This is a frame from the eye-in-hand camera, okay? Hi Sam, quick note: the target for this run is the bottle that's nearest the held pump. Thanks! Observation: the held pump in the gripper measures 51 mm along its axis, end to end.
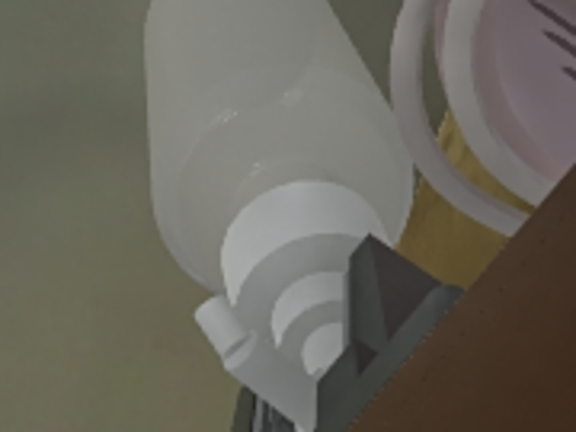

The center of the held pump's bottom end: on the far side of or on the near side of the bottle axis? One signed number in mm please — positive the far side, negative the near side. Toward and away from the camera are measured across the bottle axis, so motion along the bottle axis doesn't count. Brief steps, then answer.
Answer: Leading end at (303, 251), bottle at (293, 216)
Gap along the axis ≈ 18.4 mm
Pushed straight on, it lands at (289, 206)
Its miss has a component of 10.7 px to the near side
Scale that way ≈ 5.62 px/mm
Offset = 10.7 / 5.62 = 1.9 mm
Answer: -1.9
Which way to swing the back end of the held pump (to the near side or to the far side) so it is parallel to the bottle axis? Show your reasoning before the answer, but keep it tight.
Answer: If it were straight, the held pump would be seen about 24° from end-on
It's seen about 32° from end-on
Its back end leans 32 - 24 = 8° to the far side, so its leading end points to the near side
Answer: Near side
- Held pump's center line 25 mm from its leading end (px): (330, 344)
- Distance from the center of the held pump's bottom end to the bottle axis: 1.9 mm
